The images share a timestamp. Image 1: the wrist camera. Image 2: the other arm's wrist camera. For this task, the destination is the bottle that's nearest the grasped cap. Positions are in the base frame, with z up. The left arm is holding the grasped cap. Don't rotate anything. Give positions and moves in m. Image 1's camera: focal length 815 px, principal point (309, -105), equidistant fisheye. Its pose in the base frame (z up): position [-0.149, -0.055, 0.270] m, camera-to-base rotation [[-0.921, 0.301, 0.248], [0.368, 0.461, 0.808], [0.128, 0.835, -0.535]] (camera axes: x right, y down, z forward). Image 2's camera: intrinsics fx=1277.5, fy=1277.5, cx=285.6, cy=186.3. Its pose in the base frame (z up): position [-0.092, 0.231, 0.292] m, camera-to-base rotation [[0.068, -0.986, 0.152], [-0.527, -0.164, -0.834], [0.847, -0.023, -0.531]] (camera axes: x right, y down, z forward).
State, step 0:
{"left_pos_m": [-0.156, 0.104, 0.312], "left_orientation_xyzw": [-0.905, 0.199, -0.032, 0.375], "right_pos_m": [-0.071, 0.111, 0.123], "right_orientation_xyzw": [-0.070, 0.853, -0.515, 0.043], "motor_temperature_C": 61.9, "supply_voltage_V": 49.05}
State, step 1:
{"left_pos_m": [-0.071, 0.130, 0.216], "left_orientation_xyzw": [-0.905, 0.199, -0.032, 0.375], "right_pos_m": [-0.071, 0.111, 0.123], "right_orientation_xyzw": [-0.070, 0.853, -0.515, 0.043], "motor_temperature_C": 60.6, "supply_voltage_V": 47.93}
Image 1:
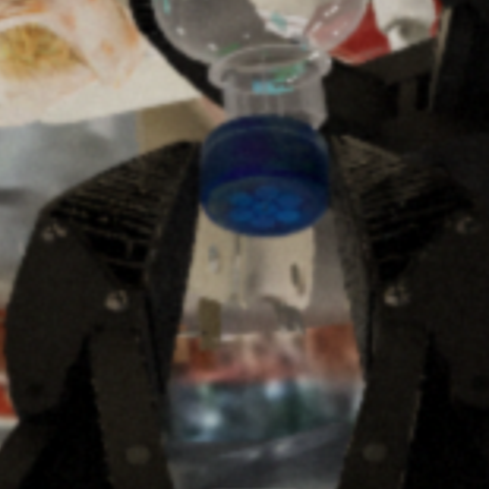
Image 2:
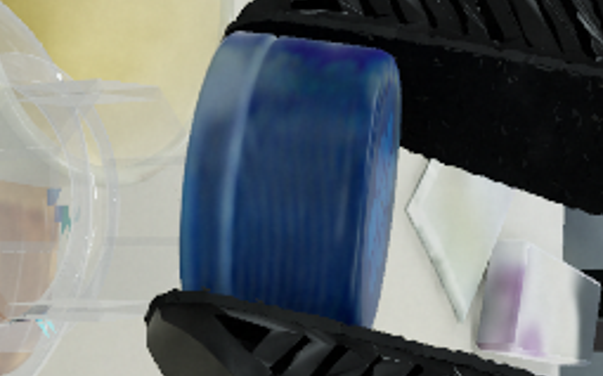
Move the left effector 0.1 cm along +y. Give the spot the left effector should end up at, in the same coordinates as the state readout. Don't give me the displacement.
[-0.071, 0.131, 0.216]
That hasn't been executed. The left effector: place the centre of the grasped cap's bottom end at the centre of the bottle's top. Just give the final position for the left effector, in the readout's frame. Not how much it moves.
[-0.073, 0.135, 0.208]
